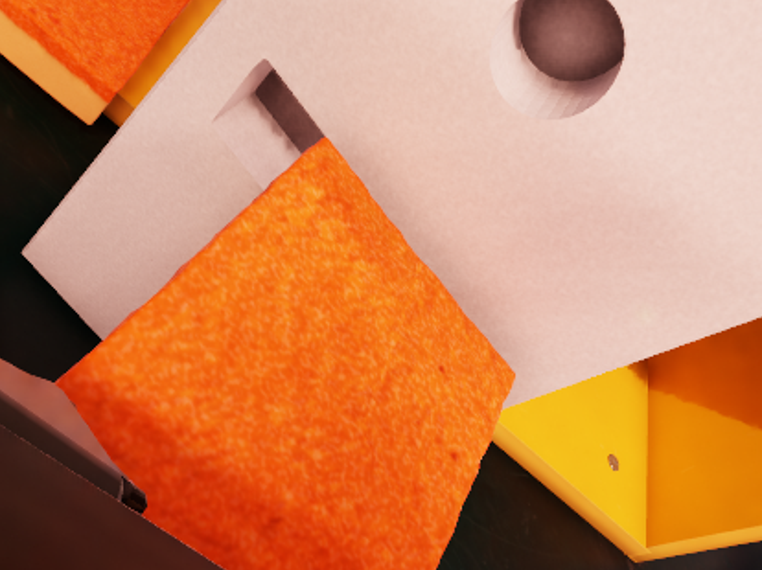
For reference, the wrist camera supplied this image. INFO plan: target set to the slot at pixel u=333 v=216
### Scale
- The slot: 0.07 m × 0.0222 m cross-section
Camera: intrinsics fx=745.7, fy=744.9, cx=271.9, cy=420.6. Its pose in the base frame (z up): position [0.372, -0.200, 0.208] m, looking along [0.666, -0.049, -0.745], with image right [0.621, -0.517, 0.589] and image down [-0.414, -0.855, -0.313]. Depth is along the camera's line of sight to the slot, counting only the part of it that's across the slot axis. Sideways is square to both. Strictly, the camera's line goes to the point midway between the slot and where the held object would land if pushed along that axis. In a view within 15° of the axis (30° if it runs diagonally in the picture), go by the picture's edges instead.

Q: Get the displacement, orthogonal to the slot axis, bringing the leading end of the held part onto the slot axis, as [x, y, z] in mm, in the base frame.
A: [-5.2, 19.2, -5.0]
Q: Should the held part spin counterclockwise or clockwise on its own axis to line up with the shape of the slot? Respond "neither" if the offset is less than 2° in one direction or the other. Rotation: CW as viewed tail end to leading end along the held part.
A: neither
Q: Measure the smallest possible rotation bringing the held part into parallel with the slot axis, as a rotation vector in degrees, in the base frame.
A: [0, -1, 0]
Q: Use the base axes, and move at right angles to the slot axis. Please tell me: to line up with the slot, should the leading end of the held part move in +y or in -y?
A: +y
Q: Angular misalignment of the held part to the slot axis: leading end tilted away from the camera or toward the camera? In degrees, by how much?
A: away, 1°
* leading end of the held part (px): x=395, y=282
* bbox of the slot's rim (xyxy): [206, 56, 460, 347]
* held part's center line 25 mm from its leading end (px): x=353, y=342
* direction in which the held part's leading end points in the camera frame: [0.46, -0.62, 0.64]
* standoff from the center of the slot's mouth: 4.6 mm
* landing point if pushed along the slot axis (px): x=402, y=272
